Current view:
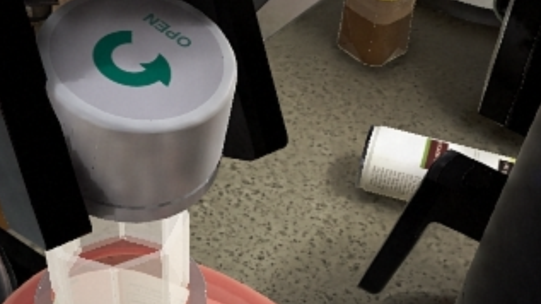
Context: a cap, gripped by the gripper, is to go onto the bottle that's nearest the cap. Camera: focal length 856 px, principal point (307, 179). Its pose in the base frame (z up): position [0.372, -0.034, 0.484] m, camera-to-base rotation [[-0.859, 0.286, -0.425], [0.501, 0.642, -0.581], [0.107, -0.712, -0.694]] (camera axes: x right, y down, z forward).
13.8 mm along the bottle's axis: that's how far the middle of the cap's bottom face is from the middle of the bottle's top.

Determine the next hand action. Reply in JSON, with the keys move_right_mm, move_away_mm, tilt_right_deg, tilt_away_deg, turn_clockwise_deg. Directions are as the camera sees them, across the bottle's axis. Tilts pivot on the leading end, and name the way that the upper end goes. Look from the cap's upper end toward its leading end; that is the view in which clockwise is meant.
{"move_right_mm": -3.2, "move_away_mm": -2.9, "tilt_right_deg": -5, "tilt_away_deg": 10, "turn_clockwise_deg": 0}
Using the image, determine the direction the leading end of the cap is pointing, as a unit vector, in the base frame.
[0.03, -0.19, -0.98]
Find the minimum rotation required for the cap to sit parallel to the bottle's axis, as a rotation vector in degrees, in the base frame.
[11, 2, 0]
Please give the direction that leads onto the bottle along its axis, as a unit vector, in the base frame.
[0.00, 0.00, -1.00]
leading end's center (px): (128, 147)
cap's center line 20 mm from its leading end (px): (137, 67)
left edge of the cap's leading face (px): (31, 146)
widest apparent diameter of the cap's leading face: 189 px
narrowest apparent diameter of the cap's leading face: 143 px
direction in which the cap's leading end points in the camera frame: [-0.23, 0.58, 0.78]
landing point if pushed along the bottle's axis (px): (131, 203)
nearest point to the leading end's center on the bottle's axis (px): (110, 159)
